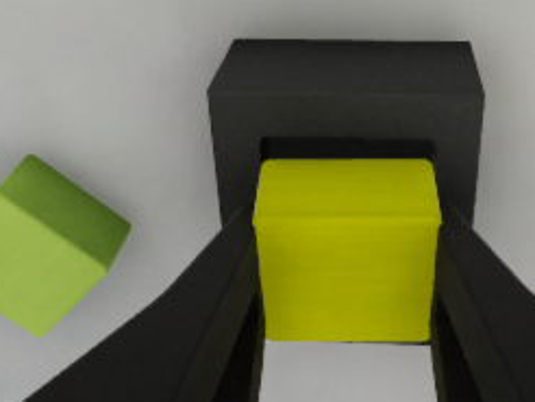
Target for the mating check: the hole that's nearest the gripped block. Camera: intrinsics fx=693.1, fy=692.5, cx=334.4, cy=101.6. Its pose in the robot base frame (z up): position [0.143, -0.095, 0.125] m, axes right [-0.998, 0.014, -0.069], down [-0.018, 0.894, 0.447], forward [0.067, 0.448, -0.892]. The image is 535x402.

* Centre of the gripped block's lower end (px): x=347, y=220
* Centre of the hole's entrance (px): x=348, y=211
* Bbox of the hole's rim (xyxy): [258, 135, 437, 281]
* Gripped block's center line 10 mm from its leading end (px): x=347, y=263
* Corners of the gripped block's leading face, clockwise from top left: x=260, y=156, x=433, y=156, x=422, y=275, x=271, y=275
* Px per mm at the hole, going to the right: 5.6
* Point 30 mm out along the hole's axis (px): x=336, y=338
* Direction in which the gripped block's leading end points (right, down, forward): [0.01, -0.56, 0.83]
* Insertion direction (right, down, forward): [0.07, -0.45, 0.89]
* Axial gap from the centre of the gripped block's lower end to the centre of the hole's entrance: 2.5 mm
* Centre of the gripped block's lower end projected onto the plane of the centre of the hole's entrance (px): x=347, y=211
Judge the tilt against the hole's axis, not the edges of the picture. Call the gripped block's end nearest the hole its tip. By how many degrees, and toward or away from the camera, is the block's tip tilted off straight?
7 degrees, toward the camera.
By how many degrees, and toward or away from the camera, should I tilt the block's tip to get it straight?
7 degrees, away from the camera.
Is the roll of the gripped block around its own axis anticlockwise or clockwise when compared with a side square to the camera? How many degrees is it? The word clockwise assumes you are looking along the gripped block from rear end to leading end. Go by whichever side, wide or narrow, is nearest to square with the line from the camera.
0 deg
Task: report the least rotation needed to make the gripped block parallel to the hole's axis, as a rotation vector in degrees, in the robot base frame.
[8, 3, 0]
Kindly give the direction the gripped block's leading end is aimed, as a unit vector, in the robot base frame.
[0.06, -0.13, -0.99]
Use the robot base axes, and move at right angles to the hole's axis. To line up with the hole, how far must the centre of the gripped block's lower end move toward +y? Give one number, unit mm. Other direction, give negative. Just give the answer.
0.0
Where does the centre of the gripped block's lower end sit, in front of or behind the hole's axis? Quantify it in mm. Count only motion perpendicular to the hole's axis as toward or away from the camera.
0.0 mm
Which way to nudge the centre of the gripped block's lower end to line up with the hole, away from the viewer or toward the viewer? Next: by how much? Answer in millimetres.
0.0 mm
